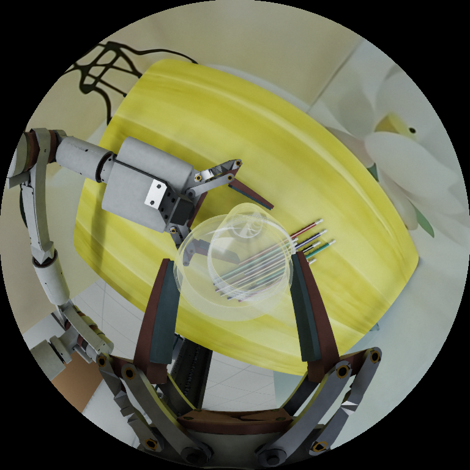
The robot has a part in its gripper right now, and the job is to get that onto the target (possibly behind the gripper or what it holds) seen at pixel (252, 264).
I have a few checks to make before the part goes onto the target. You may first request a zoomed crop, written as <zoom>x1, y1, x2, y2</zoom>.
<zoom>130, 140, 340, 350</zoom>
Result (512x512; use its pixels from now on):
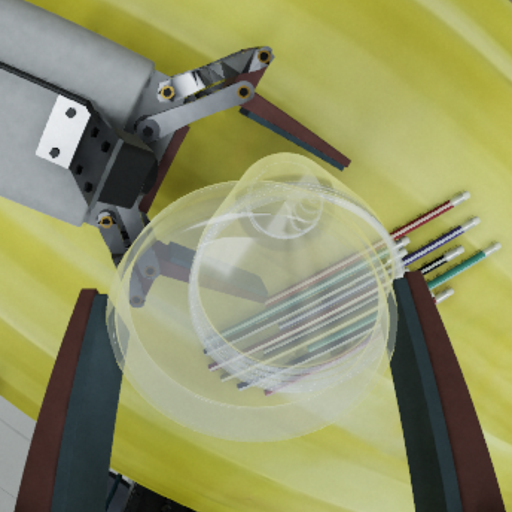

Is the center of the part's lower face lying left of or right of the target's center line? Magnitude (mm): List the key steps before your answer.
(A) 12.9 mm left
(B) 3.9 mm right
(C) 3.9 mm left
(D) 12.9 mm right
Leading end at [252, 314], target at [298, 304]
Gap along the axis ≈ 11.2 mm
Pushed straight on, it lands at [254, 297]
Its miss has a component of 44.0 px left
Scale that way ≈ 3.42 px/mm
Offset = 44.0 / 3.42 = 12.9 mm
Final answer: A

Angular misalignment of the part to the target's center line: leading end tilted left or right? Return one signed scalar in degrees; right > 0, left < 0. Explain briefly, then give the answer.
Leading end at [252, 314]
10 mm back along its center line: [250, 335]
If it were straight, that would be at [250, 332]
The difference has a component of 0.8 px right
At about 4.11 px/mm, that's 0.8 / 4.11 = 0.2 mm
Its tail end leans asin(0.2 / 10) = 1° that way, so its leading end points left
Final answer: -1

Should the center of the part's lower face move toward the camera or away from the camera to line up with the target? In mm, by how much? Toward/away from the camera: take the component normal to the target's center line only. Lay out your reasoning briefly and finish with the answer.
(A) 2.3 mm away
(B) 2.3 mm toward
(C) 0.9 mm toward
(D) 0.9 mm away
Leading end at [252, 314], target at [298, 304]
Gap along the axis ≈ 11.2 mm
Pushed straight on, it lands at [254, 297]
Its miss has a component of 7.1 px toward the camera
Scale that way ≈ 3.12 px/mm
Offset = 7.1 / 3.12 = 2.3 mm
Final answer: A

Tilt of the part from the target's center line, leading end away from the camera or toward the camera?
Toward

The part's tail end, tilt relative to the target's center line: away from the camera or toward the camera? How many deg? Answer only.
Away, 5°

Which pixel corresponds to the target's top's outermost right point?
[407, 301]

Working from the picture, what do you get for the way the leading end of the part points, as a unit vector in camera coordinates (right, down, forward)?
[0.03, -0.32, 0.95]

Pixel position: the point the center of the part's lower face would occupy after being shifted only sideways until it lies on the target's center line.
[300, 321]

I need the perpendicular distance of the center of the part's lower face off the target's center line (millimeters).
13.1 mm
